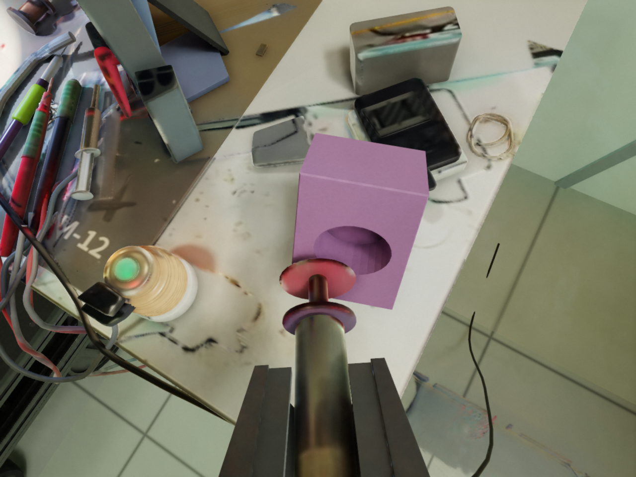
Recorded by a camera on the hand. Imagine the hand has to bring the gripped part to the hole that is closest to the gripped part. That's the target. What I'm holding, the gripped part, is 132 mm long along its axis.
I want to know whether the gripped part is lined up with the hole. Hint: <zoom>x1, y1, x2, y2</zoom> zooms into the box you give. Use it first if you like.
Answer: <zoom>110, 127, 460, 477</zoom>
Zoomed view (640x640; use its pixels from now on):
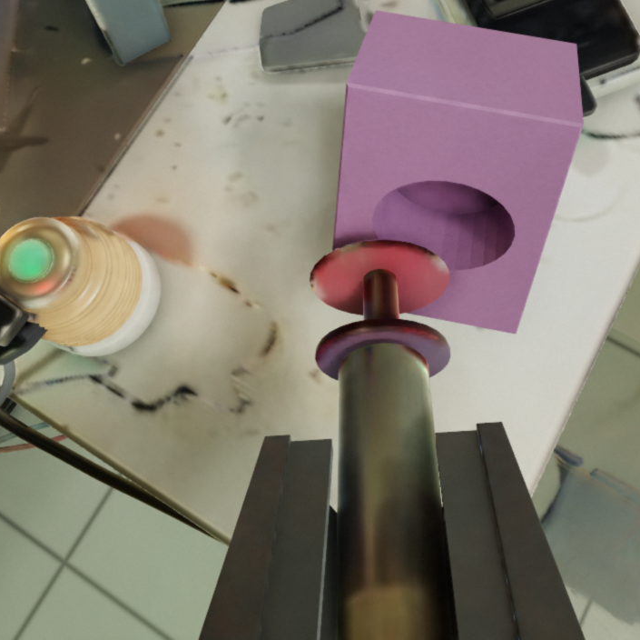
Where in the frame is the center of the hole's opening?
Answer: (442, 227)
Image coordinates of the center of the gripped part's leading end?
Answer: (379, 273)
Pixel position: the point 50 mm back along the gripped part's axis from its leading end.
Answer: (387, 462)
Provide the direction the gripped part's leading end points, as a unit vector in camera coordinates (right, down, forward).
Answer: [-0.03, -0.67, 0.74]
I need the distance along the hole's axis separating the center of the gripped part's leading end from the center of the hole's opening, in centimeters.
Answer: 0.9 cm
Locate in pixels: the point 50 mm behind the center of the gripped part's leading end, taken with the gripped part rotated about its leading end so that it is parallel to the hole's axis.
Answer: (337, 449)
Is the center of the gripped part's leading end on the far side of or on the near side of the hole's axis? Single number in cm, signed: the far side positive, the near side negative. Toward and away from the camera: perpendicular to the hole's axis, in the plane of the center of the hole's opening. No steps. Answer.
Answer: 1.1
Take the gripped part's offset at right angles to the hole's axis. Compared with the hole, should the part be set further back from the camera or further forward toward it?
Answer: Further forward
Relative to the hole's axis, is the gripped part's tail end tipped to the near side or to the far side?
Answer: Far side
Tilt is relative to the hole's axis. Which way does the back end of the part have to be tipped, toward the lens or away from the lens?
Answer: Toward the lens
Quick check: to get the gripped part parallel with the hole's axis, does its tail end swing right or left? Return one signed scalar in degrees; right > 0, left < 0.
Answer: -12
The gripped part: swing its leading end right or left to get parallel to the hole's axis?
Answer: Right
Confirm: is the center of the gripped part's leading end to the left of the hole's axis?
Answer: Yes
